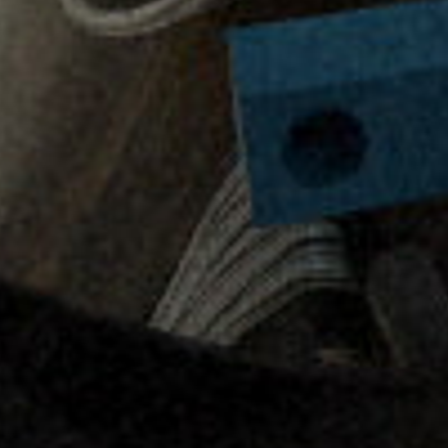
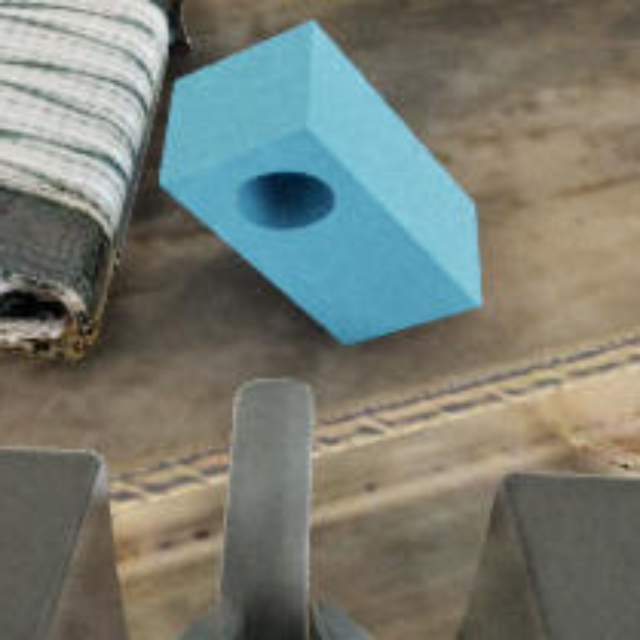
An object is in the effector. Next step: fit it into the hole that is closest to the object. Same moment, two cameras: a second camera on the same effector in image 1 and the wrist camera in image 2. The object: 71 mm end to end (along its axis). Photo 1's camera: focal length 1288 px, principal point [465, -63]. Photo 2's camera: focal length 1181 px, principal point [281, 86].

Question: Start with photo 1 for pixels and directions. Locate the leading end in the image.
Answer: [393, 268]
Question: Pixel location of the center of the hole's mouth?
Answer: [324, 148]
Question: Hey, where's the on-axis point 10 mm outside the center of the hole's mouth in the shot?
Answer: [334, 184]
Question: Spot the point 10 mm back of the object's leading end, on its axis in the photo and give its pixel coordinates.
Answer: [416, 315]
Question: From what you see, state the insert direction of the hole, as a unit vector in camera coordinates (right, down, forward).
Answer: [-0.26, -0.44, 0.86]
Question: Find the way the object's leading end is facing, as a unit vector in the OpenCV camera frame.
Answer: [-0.39, -0.50, 0.78]
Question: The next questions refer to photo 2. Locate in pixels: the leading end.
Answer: [275, 386]
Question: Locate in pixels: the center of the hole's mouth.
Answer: [284, 201]
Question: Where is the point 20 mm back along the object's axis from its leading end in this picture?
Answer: [266, 531]
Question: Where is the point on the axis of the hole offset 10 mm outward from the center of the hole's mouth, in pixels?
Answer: [280, 254]
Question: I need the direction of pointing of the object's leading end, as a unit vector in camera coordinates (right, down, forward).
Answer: [0.05, -0.83, 0.55]
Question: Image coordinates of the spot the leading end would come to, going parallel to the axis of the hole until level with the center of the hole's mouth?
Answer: [285, 226]
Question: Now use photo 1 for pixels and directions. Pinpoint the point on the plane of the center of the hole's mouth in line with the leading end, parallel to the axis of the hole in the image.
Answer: [358, 159]
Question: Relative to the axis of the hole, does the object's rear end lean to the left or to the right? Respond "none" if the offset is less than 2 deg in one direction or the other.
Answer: right
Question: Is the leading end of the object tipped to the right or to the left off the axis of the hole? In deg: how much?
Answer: left, 6 deg
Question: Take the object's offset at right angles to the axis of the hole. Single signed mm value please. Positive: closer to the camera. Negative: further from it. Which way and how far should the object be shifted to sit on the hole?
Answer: 4.5
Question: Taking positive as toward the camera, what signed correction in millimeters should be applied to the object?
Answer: +4.5 mm
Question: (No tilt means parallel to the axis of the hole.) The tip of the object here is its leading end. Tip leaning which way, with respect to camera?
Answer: Toward the camera.
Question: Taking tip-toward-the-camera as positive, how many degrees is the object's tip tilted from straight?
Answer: 6 degrees
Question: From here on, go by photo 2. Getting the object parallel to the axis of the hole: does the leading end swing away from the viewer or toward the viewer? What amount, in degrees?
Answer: away, 9 deg
